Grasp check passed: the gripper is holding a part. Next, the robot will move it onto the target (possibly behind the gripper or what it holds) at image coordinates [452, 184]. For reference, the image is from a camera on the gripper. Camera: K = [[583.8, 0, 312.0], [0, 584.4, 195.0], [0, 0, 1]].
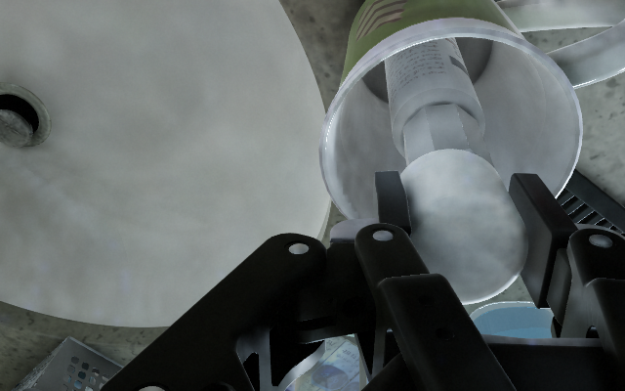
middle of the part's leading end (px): (446, 199)
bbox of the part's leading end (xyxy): [391, 147, 502, 247]
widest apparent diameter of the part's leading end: 112 px
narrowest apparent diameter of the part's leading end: 98 px
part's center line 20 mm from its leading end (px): (456, 228)
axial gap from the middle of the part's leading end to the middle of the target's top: 14 mm
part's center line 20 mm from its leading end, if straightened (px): (456, 241)
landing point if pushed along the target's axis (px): (440, 173)
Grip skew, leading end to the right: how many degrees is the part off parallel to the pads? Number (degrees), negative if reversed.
+1
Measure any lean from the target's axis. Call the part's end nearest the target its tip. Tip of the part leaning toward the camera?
No
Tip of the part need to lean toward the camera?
Yes
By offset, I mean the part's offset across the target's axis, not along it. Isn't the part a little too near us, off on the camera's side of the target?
Yes
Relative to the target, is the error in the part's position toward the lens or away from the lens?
Toward the lens
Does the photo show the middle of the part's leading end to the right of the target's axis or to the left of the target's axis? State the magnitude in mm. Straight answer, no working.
3 mm left
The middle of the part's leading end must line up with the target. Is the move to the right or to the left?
right
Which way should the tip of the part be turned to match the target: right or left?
Right
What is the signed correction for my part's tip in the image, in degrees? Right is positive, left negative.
3°
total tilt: 12°
